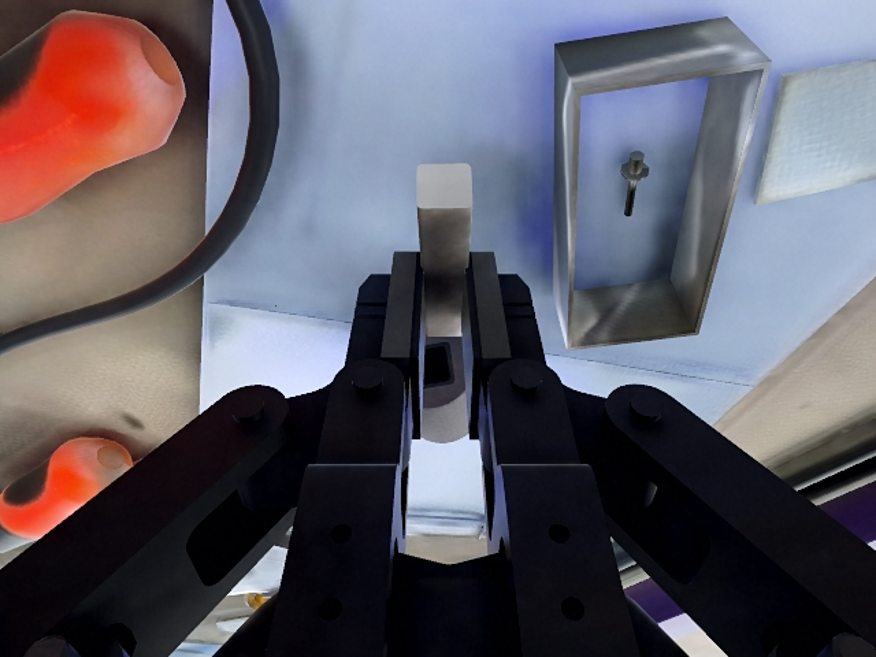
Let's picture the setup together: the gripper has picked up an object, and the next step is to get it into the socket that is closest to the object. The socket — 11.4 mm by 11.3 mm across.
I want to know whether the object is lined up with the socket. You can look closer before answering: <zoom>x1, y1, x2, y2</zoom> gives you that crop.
<zoom>350, 210, 570, 430</zoom>
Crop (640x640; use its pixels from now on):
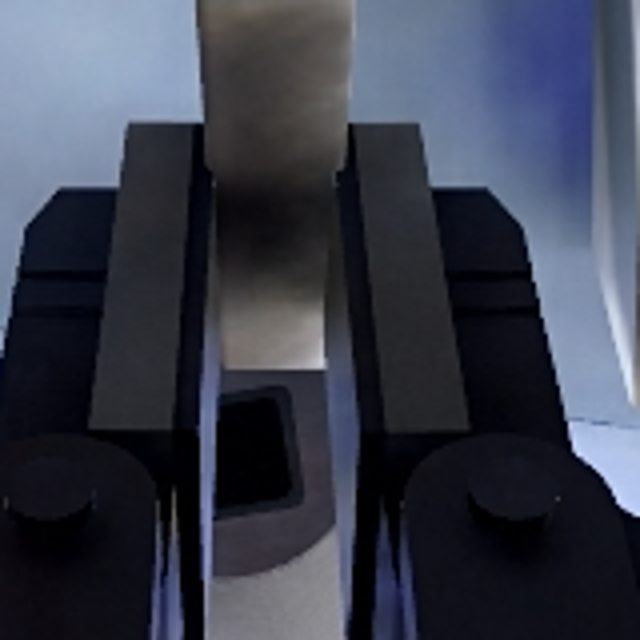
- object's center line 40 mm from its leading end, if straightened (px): (207, 55)
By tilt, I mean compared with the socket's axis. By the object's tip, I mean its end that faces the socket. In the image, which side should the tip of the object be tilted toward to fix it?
Right
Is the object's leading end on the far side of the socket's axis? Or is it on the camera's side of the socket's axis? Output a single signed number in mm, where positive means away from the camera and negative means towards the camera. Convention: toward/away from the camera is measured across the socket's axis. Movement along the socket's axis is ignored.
0.1
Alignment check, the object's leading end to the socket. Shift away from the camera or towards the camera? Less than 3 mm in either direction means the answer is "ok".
ok
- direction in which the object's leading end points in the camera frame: [0.01, 0.43, 0.90]
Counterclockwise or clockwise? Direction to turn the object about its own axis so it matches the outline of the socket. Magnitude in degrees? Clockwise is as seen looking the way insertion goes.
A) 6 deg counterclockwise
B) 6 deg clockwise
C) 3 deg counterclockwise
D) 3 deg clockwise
A
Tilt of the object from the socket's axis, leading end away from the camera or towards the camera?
away
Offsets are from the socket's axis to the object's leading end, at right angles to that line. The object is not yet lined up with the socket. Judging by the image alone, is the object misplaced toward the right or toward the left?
Toward the right
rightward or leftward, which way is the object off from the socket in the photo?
rightward
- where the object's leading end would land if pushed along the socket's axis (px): (303, 431)
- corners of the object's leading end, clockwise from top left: (219, 270), (329, 268), (332, 368), (219, 370)
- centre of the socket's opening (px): (230, 454)
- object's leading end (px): (275, 318)
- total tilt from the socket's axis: 7 deg
